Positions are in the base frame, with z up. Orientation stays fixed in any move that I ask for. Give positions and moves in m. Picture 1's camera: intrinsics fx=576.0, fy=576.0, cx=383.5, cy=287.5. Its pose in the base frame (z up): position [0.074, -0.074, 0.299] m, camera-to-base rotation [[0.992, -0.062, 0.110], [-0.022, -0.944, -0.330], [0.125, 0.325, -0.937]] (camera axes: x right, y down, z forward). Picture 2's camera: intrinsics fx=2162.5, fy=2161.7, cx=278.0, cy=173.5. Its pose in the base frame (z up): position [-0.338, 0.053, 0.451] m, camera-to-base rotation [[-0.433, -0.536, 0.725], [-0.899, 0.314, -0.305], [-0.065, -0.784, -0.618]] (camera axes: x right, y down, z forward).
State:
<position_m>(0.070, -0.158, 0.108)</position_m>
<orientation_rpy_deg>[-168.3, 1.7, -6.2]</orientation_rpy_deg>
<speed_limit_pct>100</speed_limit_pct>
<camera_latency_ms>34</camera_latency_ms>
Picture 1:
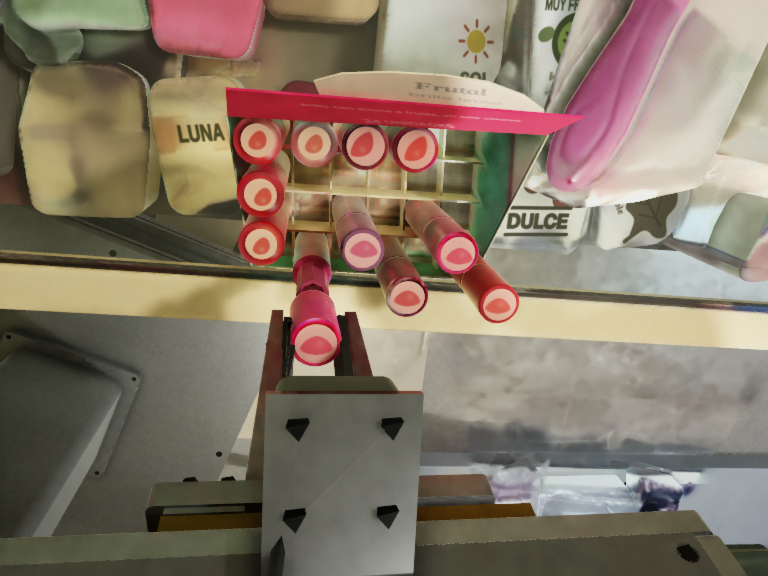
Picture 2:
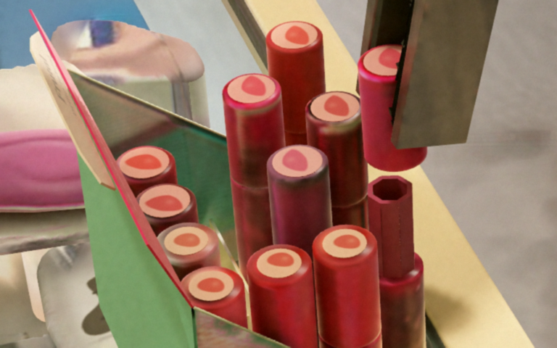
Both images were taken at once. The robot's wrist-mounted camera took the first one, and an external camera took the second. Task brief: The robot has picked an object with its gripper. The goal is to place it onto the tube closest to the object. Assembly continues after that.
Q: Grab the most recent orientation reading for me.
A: [-168.3, 1.7, -6.2]
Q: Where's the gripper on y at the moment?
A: -0.158
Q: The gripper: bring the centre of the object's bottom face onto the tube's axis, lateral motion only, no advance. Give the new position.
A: (0.070, -0.156, 0.108)
